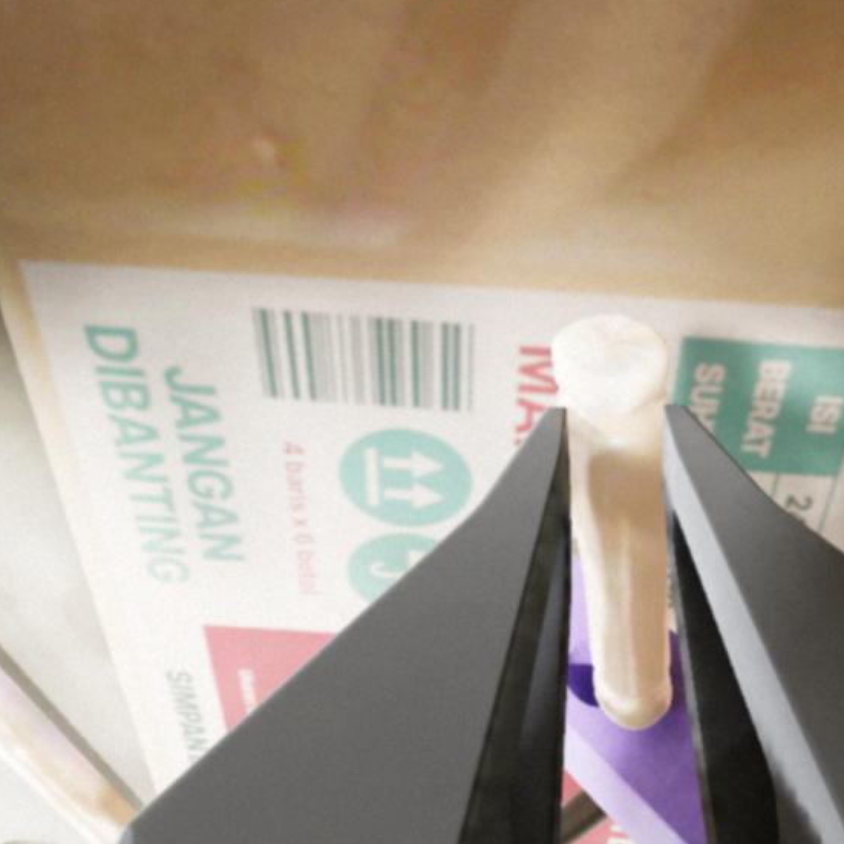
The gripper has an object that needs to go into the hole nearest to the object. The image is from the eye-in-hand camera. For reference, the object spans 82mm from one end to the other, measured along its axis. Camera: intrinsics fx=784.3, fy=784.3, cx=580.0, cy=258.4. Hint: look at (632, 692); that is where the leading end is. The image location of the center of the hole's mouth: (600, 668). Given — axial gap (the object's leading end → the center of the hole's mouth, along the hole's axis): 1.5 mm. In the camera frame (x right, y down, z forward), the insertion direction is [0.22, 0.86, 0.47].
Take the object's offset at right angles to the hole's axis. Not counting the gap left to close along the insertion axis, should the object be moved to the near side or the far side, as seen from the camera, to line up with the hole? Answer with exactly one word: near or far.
far
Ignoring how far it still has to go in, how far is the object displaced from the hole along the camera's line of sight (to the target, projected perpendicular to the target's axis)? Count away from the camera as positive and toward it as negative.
-8 mm
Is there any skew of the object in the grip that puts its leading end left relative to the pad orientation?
No
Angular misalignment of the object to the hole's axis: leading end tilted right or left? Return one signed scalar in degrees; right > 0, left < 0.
-8
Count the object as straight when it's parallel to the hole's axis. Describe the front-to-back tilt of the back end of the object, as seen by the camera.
Leaning toward the camera
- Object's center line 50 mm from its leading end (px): (620, 505)
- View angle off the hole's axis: 35 deg
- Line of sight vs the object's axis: 32 deg
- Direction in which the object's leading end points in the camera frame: [0.07, 0.87, 0.49]
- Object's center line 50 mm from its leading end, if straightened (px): (575, 508)
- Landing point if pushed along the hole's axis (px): (634, 696)
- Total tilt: 8 deg
